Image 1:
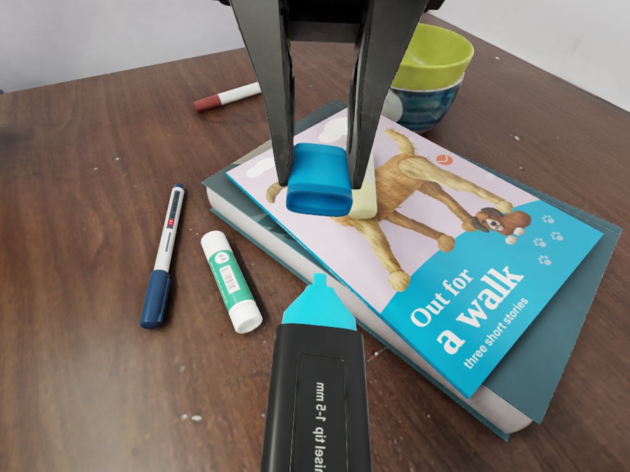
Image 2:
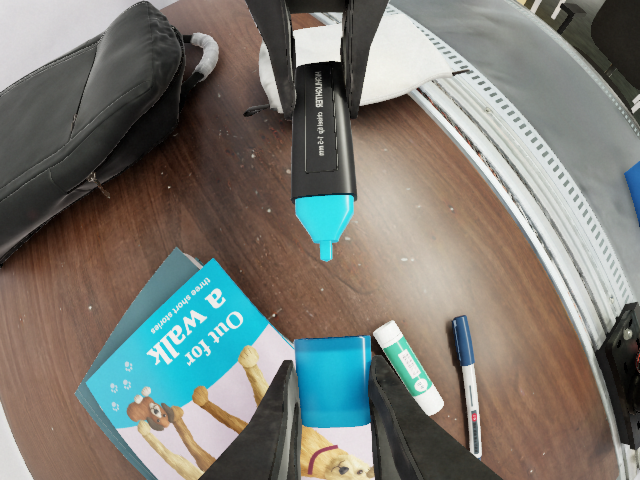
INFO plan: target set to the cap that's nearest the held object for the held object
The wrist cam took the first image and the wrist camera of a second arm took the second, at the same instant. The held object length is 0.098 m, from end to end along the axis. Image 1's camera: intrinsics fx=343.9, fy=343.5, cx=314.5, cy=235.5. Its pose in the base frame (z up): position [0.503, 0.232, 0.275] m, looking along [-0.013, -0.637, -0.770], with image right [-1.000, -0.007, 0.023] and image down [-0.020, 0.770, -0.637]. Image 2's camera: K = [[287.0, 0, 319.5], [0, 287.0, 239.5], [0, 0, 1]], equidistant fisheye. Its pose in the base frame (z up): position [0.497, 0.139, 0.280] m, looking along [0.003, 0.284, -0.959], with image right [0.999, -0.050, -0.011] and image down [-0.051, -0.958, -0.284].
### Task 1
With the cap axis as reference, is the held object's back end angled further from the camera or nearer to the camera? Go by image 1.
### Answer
nearer
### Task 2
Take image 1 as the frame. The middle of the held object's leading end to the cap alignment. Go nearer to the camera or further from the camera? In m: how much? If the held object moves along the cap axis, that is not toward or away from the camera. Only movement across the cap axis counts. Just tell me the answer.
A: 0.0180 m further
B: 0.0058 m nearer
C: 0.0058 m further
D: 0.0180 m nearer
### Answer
B
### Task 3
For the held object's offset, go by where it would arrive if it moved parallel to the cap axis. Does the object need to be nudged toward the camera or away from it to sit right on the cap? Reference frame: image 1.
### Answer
Toward it
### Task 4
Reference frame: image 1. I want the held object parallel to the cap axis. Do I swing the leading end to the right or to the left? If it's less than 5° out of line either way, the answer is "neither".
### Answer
neither
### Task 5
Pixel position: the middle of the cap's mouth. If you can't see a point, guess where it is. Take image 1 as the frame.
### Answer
x=319, y=204
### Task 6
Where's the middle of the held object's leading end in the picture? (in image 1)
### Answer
x=319, y=273
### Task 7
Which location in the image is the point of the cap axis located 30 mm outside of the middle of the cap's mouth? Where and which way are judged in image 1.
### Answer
x=319, y=266
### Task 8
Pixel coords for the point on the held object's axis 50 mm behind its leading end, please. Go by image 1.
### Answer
x=316, y=422
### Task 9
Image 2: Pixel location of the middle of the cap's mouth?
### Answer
x=332, y=337
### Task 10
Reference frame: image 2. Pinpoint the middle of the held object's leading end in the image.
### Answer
x=326, y=261
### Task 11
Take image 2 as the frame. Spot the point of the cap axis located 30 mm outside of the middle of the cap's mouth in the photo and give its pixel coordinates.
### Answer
x=327, y=256
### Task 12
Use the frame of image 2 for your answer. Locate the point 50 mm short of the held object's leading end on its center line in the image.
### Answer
x=322, y=147
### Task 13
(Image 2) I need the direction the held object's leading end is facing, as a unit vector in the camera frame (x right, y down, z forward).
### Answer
[0.03, 0.98, -0.19]
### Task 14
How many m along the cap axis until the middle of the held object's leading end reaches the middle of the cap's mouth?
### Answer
0.0294 m
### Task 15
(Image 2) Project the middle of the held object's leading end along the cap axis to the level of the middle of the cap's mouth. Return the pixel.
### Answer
x=330, y=337
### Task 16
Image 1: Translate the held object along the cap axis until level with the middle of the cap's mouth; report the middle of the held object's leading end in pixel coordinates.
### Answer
x=319, y=213
